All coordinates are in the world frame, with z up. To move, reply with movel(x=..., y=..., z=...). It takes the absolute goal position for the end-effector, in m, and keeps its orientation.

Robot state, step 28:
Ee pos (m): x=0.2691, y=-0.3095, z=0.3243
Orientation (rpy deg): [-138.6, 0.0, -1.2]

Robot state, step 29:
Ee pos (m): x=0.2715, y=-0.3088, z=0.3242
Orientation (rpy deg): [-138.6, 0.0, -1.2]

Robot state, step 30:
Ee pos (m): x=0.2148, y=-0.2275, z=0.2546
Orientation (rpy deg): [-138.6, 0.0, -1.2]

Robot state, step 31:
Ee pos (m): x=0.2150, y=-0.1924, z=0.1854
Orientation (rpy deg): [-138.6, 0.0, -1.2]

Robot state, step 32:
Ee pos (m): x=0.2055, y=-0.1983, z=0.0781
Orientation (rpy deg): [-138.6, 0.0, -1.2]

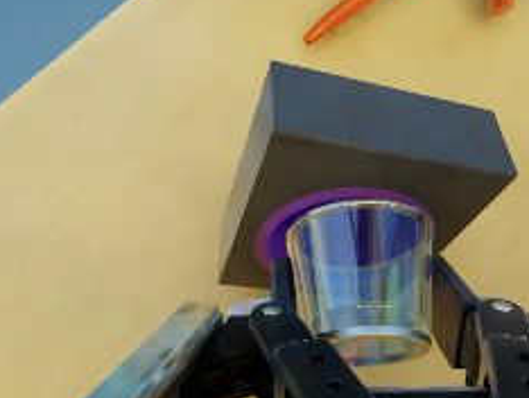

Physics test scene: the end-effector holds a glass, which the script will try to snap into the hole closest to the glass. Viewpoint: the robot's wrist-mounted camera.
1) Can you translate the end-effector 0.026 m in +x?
movel(x=0.2315, y=-0.1983, z=0.0781)
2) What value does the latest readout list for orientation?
[-138.6, 0.0, -1.2]
